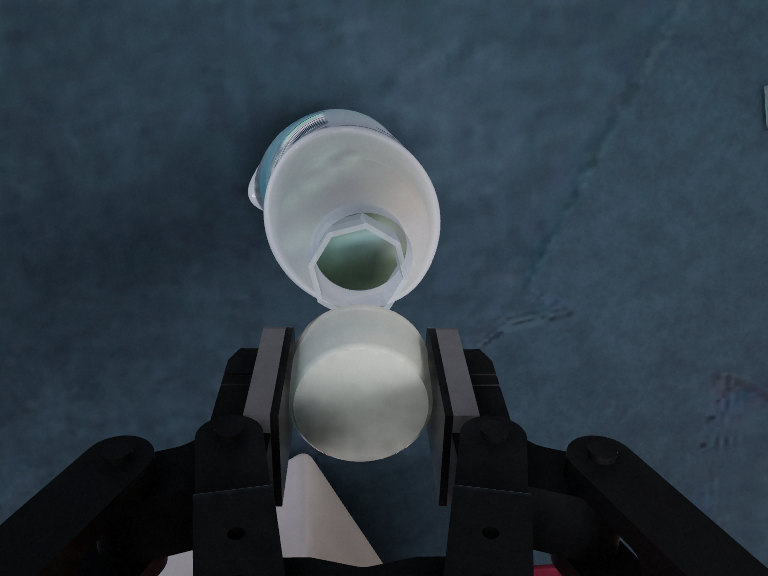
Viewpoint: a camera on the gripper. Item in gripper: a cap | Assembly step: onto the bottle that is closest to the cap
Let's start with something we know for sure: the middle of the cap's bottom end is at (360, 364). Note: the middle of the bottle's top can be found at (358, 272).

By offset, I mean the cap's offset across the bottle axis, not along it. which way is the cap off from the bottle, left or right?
left
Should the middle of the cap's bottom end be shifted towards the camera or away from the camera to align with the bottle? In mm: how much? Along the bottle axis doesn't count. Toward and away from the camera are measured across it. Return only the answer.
towards, 14.0 mm
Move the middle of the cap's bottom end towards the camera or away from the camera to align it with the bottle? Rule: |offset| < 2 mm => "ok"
towards
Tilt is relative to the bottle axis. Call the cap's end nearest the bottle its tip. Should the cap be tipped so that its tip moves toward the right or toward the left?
Its tip should move toward the left.
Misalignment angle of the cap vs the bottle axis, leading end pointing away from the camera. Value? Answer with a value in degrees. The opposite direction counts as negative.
-9
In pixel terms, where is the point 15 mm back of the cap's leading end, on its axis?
(361, 402)
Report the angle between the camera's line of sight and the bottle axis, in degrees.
16 degrees
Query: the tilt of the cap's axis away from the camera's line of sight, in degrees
32 degrees
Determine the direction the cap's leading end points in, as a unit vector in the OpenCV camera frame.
[-0.04, -0.45, 0.89]
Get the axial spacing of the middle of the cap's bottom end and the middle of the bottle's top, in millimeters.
26.6 mm
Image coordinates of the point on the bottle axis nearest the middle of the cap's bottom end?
(366, 304)
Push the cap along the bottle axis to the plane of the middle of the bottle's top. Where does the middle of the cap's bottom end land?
(353, 326)
